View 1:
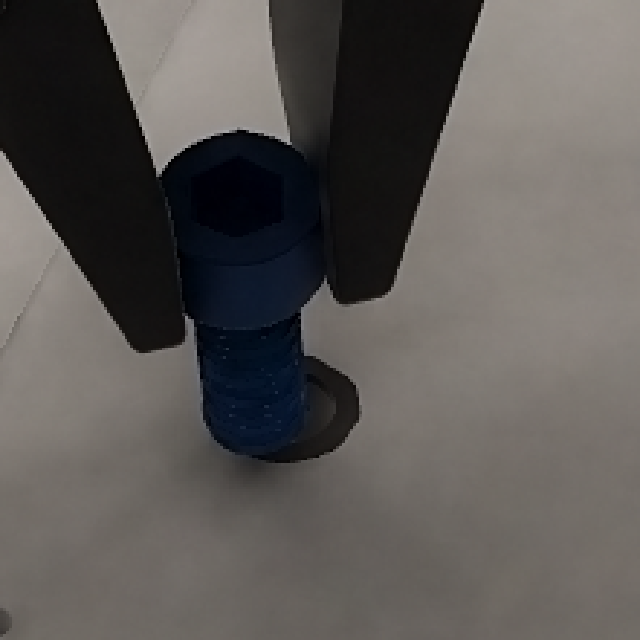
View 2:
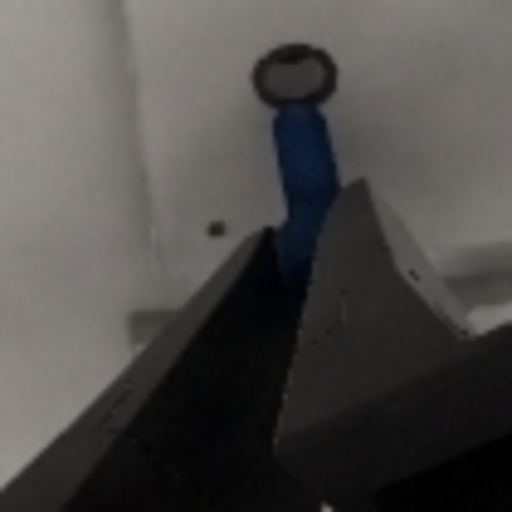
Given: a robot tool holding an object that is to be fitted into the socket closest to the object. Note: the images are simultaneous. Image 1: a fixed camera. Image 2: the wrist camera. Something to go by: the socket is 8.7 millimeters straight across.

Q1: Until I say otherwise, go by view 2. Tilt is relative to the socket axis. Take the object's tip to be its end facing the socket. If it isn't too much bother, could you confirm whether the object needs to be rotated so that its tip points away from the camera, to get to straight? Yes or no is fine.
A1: Yes

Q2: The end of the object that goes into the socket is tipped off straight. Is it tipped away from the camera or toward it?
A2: toward

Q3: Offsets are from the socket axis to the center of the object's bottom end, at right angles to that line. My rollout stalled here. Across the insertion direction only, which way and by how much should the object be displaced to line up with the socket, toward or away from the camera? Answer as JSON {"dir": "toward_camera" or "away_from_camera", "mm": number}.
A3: {"dir": "toward_camera", "mm": 5.3}

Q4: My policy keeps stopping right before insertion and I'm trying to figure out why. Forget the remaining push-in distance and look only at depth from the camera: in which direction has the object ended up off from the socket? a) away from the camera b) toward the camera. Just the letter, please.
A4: a

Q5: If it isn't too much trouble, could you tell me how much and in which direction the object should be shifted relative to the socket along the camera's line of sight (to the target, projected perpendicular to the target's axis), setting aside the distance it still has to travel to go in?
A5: 5.3 mm toward the camera
